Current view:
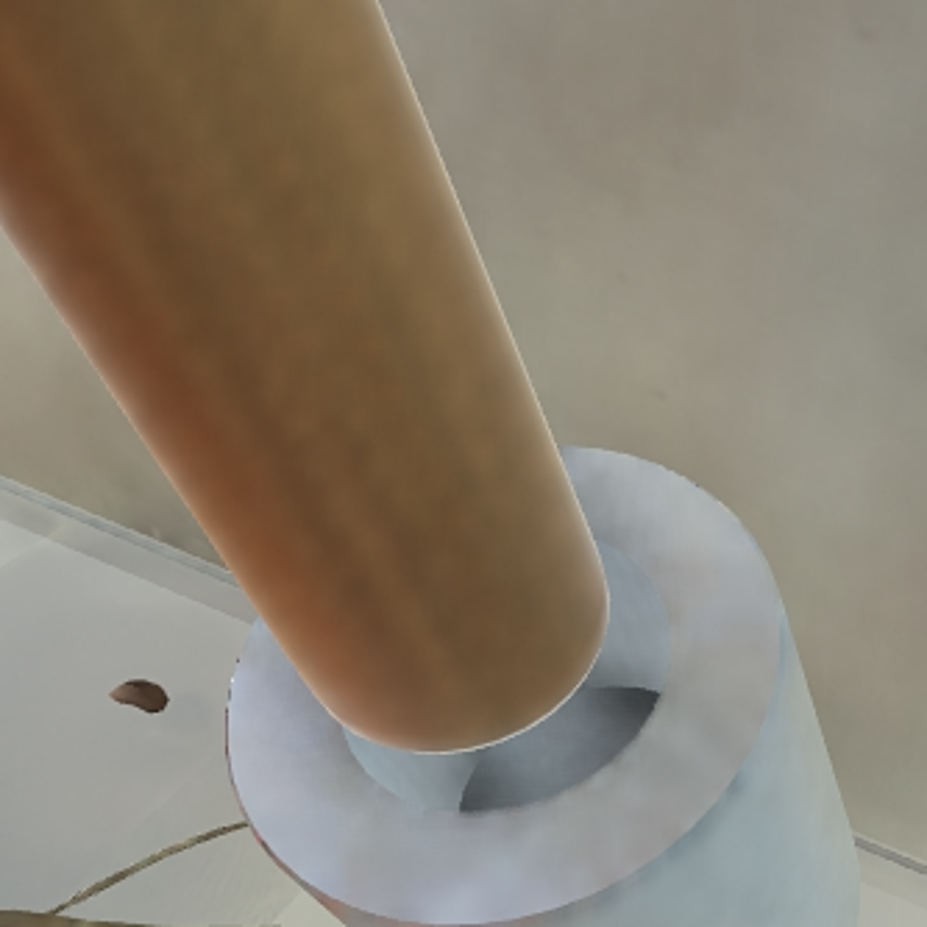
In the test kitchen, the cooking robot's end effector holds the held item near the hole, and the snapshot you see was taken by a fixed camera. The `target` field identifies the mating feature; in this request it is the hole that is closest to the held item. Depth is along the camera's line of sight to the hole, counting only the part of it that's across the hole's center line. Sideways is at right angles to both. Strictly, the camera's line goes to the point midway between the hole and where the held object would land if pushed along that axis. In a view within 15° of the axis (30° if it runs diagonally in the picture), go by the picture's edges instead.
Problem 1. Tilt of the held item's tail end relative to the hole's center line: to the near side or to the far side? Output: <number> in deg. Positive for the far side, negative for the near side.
4
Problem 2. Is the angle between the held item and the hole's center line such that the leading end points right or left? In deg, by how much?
Left, 5 degrees
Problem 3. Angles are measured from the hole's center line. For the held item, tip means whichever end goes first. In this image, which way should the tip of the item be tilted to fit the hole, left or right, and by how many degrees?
Right, 5 degrees
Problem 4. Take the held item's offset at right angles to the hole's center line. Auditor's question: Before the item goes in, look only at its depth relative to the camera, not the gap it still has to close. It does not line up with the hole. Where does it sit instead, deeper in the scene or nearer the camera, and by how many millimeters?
Nearer the camera, 1.1 mm
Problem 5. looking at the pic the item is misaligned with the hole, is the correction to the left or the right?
to the right
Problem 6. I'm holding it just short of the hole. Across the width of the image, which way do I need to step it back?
To the right.
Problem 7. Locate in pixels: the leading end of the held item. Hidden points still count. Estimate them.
(470, 649)
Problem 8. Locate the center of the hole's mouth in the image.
(505, 663)
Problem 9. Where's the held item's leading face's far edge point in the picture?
(415, 564)
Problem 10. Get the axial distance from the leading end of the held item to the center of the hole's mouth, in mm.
5.4 mm
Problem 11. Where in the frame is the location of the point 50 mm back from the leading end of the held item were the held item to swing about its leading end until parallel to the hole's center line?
(115, 111)
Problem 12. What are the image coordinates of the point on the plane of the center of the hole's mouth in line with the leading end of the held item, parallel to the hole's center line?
(493, 684)
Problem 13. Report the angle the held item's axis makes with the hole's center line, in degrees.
7 degrees
